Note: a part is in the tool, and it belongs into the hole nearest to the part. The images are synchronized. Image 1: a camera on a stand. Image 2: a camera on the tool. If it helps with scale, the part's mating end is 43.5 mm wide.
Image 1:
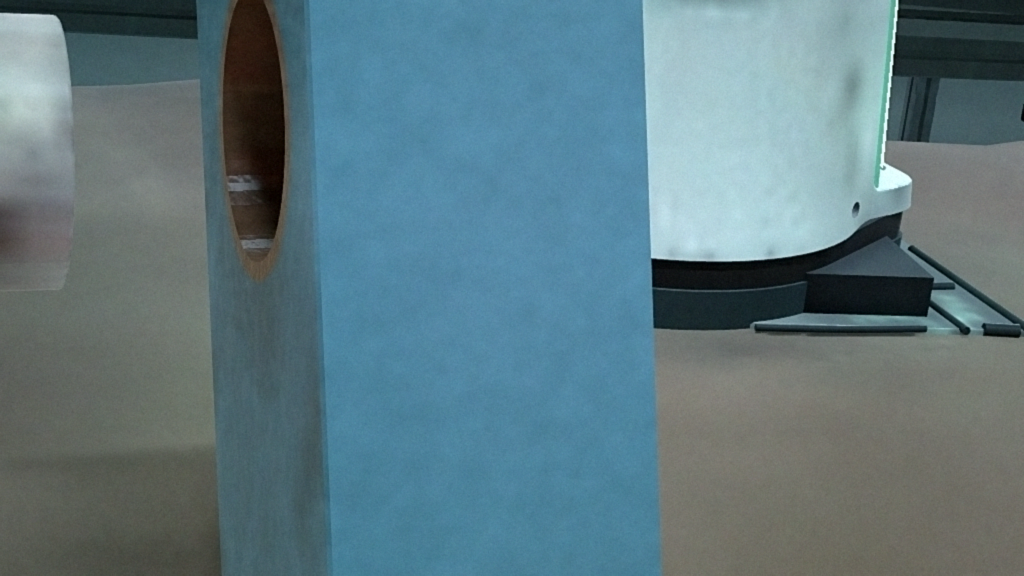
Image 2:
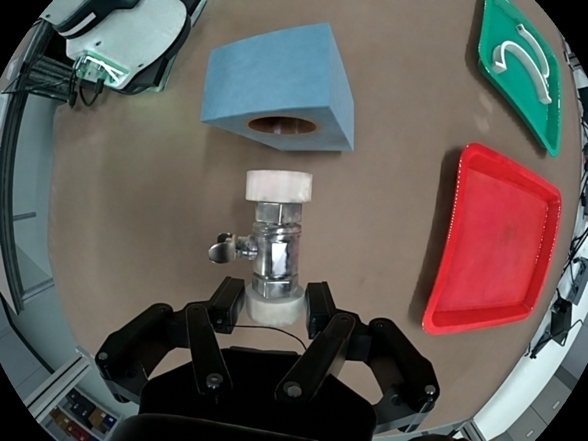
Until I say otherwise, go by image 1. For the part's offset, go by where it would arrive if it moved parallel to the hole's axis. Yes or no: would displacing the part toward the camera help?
Yes

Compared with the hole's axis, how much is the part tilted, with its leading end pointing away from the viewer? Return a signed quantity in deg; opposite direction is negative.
0

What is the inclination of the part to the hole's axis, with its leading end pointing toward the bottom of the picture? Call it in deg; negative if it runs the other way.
1
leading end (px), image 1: (58, 153)
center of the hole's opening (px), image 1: (251, 126)
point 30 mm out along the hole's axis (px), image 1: (65, 128)
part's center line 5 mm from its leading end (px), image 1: (25, 153)
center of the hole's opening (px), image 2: (282, 126)
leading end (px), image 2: (279, 172)
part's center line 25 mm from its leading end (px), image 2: (278, 210)
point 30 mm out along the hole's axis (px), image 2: (280, 171)
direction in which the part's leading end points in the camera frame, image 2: [0.05, -0.99, -0.14]
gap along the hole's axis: 31 mm
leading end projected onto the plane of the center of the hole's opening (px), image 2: (281, 128)
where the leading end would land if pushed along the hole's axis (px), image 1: (249, 150)
